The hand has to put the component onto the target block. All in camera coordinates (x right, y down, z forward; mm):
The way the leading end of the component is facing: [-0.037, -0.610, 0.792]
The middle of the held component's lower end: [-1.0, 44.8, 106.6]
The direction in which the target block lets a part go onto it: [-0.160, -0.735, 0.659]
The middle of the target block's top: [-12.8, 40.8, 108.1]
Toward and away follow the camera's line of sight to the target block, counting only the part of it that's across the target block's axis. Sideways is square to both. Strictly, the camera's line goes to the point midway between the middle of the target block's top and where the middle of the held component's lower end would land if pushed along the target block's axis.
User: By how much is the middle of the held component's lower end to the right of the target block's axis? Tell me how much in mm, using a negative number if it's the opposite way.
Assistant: +11.1

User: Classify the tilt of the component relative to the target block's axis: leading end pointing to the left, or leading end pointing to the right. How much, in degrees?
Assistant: 7° right

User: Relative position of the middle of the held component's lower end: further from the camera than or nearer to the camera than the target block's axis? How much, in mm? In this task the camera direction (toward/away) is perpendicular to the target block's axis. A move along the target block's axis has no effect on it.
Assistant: 1.5 mm further

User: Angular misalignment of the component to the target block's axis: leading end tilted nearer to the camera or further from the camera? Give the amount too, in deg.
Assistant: 11° further
